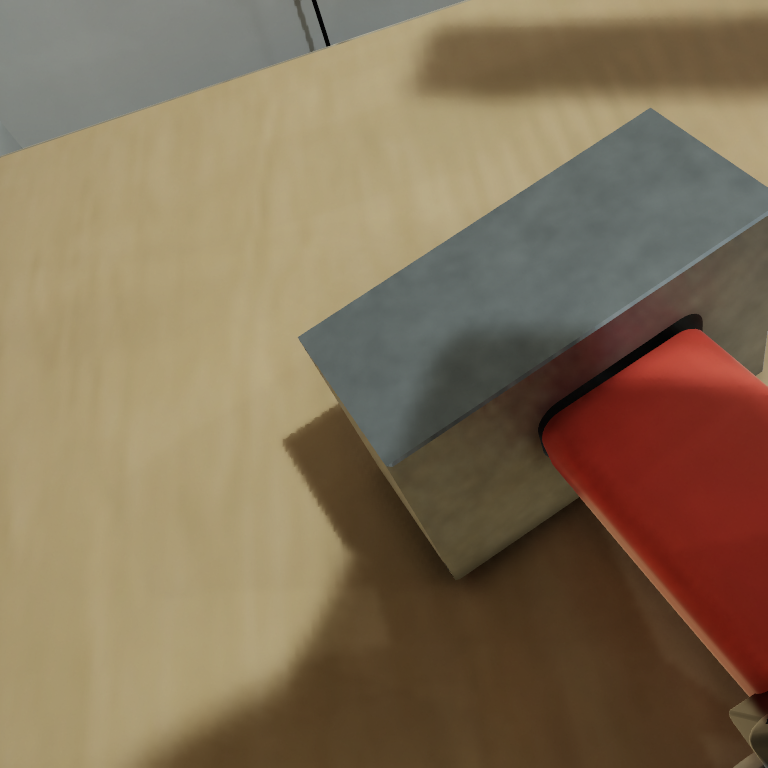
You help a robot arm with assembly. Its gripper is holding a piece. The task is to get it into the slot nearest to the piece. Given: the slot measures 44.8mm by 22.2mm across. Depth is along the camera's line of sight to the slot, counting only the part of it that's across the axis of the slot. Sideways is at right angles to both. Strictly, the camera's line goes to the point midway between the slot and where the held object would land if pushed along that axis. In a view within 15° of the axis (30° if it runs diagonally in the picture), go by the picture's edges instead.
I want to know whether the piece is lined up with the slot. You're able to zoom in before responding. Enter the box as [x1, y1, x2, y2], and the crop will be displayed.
[328, 190, 768, 630]
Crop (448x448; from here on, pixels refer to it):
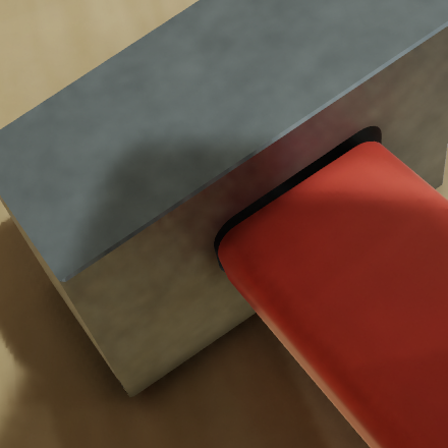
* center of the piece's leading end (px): (303, 213)
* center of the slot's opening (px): (299, 201)
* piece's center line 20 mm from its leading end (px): (361, 272)
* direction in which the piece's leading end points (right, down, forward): [-0.40, -0.58, 0.71]
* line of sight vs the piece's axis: 56°
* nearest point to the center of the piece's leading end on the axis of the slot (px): (306, 207)
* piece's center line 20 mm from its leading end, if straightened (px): (366, 276)
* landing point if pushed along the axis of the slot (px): (297, 207)

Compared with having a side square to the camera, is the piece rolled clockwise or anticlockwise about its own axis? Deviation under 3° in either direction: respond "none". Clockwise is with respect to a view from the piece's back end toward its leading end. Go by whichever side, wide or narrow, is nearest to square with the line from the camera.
clockwise

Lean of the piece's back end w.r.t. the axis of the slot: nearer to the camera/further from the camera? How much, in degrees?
9° nearer

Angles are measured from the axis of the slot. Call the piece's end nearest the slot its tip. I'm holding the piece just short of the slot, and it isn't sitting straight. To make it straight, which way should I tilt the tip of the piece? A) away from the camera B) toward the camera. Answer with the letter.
B

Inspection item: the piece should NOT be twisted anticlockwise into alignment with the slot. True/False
True

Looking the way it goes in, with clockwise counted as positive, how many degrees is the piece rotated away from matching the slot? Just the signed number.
-3

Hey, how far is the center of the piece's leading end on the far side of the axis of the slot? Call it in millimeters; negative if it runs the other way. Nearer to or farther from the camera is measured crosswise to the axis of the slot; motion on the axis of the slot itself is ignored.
1.4

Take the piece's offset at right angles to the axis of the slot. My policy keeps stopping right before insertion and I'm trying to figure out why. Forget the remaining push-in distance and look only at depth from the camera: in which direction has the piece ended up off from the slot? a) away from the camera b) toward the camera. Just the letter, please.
a
